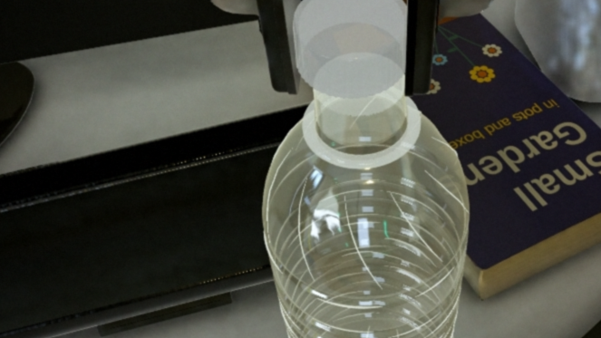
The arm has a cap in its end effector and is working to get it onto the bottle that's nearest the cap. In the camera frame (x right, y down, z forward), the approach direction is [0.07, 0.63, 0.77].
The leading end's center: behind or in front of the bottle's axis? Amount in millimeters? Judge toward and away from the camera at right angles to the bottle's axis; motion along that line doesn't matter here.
behind, 5 mm

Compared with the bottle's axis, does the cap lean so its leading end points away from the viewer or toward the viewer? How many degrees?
away, 4°

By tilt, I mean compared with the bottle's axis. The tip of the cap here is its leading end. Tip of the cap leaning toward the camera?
No

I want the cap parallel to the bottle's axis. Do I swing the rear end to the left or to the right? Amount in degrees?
left, 1°

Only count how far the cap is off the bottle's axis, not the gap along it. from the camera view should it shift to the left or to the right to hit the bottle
to the right

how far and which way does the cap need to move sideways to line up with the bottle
1 mm right

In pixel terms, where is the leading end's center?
(352, 56)

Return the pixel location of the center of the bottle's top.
(359, 82)

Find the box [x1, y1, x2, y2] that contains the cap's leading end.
[295, 18, 409, 99]

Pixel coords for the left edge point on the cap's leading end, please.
(295, 59)

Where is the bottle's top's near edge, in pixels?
(361, 116)

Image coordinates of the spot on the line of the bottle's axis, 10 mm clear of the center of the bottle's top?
(358, 52)

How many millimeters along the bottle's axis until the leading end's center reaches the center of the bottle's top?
5 mm

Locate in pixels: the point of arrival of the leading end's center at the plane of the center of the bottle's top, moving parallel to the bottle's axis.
(353, 70)

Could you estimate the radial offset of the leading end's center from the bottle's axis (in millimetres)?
5 mm
